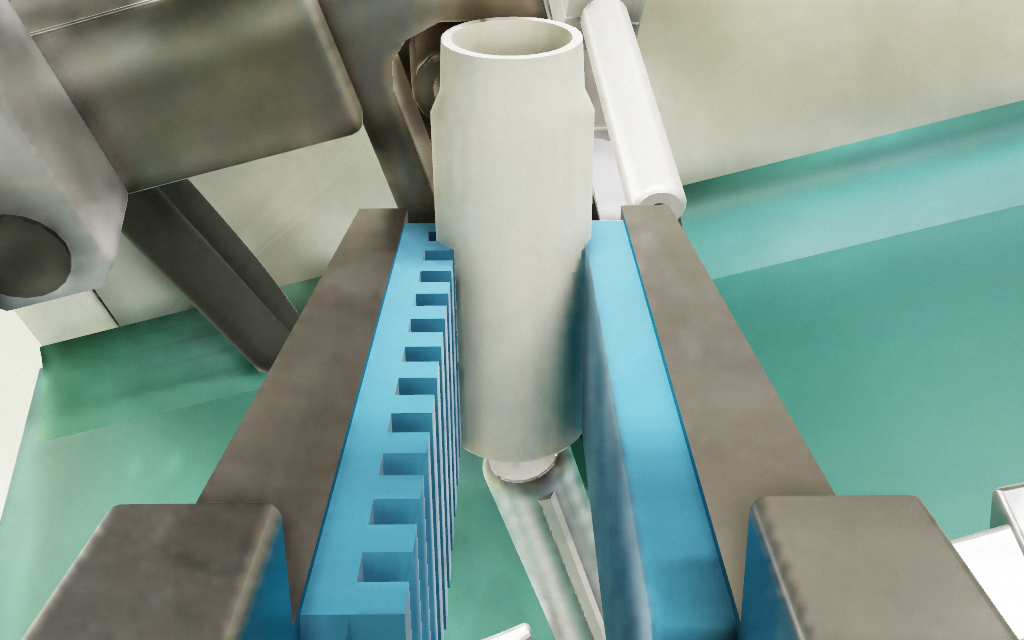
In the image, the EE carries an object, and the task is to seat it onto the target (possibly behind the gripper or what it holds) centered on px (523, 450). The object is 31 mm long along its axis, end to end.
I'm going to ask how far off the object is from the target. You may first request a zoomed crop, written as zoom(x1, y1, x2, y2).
zoom(190, 60, 700, 570)
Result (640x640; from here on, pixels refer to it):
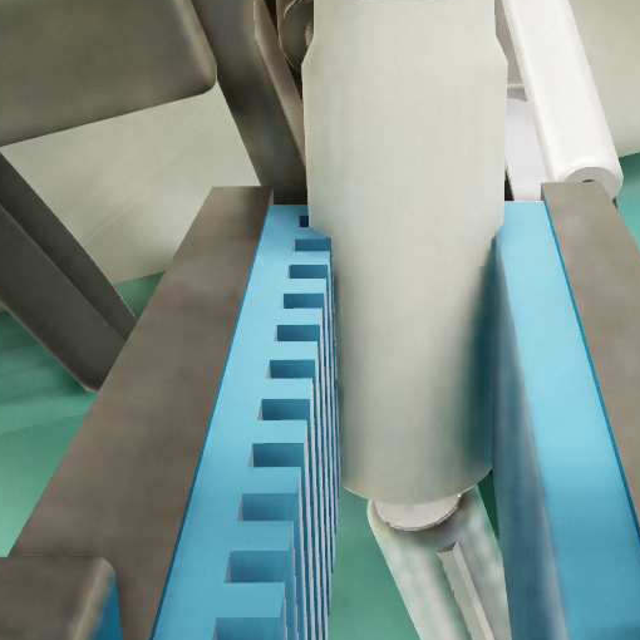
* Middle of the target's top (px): (418, 490)
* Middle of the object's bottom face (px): (408, 455)
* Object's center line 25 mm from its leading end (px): (404, 72)
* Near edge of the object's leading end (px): (434, 507)
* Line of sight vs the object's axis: 55°
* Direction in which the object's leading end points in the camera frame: [0.01, 0.86, 0.51]
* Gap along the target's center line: 3.9 mm
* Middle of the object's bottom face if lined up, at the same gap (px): (403, 453)
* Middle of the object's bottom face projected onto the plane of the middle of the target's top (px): (422, 492)
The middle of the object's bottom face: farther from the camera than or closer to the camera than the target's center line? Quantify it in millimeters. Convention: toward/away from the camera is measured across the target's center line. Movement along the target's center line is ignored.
Closer, 0.3 mm
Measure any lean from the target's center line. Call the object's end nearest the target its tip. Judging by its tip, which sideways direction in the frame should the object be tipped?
Right
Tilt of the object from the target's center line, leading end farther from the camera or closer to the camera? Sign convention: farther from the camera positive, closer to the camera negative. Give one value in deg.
-12
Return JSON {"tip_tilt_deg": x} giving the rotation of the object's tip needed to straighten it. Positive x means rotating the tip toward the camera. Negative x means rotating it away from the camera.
{"tip_tilt_deg": -12}
